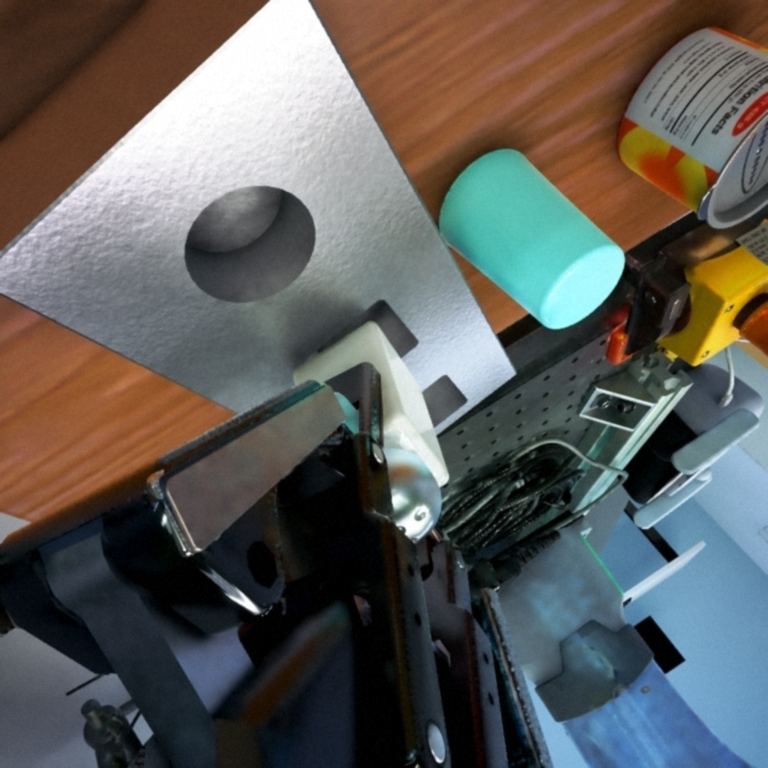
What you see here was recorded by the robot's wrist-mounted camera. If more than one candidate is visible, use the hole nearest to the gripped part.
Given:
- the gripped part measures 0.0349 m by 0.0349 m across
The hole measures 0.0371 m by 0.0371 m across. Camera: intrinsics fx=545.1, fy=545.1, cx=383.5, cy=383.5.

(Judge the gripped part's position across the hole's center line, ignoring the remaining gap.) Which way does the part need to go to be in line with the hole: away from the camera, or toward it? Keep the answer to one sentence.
It needs to go away from the camera.
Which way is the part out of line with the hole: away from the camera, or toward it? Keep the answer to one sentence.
It is out of line toward the camera.
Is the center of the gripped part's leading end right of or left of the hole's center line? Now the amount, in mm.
Left, 7.7 mm
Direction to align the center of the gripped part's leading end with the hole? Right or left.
Right
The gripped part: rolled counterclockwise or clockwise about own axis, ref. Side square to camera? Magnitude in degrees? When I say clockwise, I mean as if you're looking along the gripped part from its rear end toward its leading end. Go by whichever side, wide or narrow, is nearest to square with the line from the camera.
Counterclockwise, 19°
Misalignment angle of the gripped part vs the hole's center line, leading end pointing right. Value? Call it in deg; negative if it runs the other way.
8
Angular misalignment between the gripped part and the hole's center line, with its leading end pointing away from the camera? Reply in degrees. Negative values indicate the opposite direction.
28
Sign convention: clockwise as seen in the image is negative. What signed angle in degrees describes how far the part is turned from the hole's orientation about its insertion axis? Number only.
-4
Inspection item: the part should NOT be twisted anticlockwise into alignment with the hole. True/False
False
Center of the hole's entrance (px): (364, 352)
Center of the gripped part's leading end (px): (358, 380)
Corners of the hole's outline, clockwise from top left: (301, 363), (382, 297), (420, 343), (349, 399)
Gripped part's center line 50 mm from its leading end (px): (379, 460)
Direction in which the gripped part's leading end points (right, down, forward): [-0.17, -0.46, 0.87]
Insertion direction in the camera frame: [-0.47, -0.69, 0.54]
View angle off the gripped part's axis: 28°
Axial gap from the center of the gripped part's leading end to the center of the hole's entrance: 10.9 mm
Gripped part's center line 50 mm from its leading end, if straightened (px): (428, 489)
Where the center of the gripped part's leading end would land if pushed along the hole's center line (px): (345, 360)
